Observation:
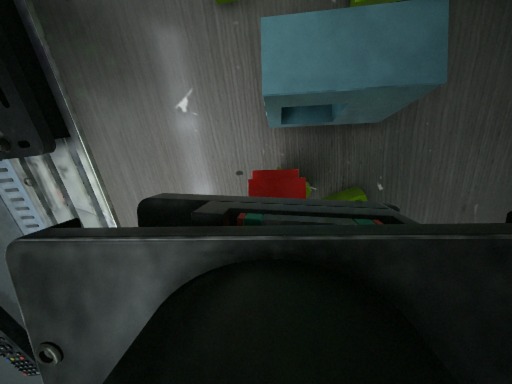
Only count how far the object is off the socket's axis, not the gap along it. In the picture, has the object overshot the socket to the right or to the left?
It has overshot to the left.
